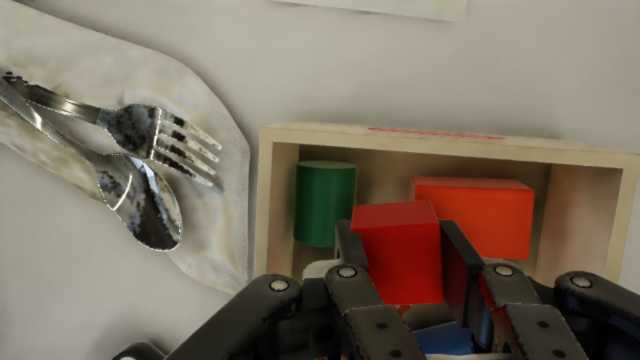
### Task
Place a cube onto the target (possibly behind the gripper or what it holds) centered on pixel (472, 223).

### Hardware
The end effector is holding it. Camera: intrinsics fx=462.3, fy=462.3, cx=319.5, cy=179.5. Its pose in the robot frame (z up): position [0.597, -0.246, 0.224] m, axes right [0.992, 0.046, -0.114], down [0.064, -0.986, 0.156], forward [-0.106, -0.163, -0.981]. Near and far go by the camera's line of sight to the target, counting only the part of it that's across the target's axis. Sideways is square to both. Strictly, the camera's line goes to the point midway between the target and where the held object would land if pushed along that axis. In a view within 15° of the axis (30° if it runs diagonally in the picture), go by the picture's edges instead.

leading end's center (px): (394, 236)
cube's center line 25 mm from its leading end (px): (397, 262)
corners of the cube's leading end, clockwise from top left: (353, 204), (429, 199), (434, 268), (360, 272)
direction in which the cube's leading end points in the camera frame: [0.11, -0.24, 0.97]
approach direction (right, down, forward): [0.11, -0.16, 0.98]
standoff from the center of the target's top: 9.7 mm
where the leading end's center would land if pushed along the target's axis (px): (393, 230)
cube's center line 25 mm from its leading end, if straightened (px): (397, 256)
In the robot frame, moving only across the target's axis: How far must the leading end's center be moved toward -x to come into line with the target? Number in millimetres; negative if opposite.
-31.9
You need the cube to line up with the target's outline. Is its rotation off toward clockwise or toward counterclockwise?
It's off toward counterclockwise.
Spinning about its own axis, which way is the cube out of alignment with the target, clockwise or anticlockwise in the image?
It's out anticlockwise.
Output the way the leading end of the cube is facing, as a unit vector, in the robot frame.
[0.00, 0.08, -1.00]
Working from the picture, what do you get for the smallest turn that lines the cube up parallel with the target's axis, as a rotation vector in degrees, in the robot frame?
[-5, 0, 0]
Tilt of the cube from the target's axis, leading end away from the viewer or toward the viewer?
toward
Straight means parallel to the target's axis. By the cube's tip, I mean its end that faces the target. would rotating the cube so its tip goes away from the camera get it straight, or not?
yes
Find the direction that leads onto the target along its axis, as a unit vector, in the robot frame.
[0.00, 0.00, -1.00]
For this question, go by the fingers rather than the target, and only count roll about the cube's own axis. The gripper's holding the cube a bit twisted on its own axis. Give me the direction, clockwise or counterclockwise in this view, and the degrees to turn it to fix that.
Clockwise, 7°
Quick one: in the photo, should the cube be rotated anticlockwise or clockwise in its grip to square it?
It should be rotated clockwise in its grip.
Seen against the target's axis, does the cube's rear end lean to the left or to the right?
left
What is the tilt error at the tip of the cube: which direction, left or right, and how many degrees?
Right, 2°
